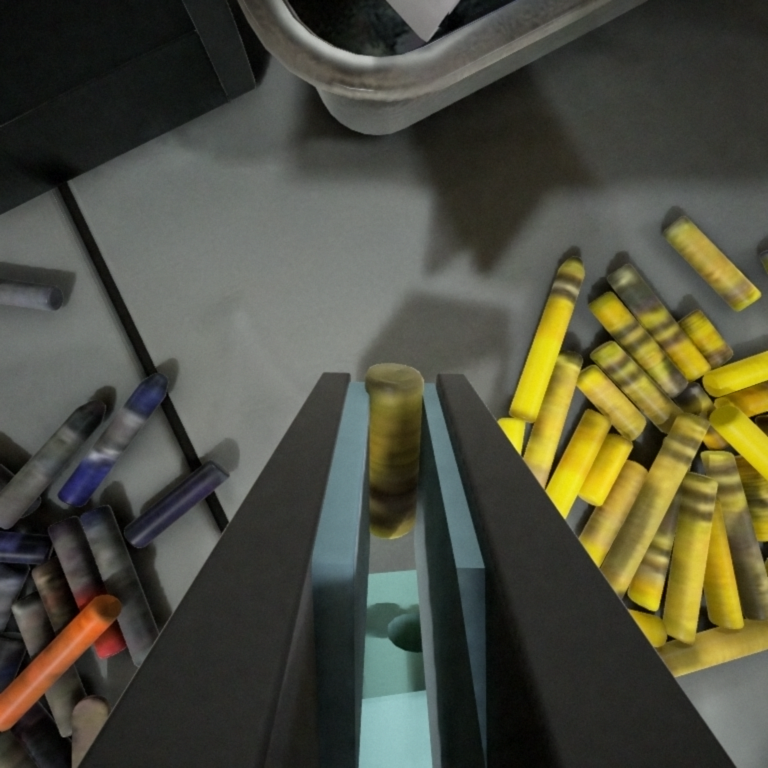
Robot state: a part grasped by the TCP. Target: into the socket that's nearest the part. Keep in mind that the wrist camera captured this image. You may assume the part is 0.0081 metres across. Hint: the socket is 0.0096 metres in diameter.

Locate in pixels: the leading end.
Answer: (390, 527)
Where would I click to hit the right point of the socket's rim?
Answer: (444, 633)
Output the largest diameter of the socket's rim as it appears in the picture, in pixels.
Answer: 58 px
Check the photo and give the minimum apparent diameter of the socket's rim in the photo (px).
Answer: 39 px
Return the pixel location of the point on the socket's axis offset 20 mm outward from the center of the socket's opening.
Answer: (419, 521)
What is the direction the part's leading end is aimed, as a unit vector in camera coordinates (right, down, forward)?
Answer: [-0.02, 0.91, 0.42]
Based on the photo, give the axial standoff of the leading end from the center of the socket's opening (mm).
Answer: 19 mm
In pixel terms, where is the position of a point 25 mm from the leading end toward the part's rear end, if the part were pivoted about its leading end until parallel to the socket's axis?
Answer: (395, 373)
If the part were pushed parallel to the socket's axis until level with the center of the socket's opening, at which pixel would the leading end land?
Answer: (387, 632)
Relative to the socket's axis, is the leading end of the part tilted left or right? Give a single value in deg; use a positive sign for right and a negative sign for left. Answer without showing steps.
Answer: -1
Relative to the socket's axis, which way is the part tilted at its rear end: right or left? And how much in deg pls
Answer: Right, 1°
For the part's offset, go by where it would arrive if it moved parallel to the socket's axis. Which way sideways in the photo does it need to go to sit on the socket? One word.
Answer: right
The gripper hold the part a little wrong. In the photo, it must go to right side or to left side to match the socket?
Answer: Right side
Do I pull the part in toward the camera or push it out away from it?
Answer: Push it out away from the camera, 1 mm.
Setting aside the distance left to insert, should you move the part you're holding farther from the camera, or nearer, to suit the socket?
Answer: Farther
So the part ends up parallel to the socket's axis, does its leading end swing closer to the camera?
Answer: Yes
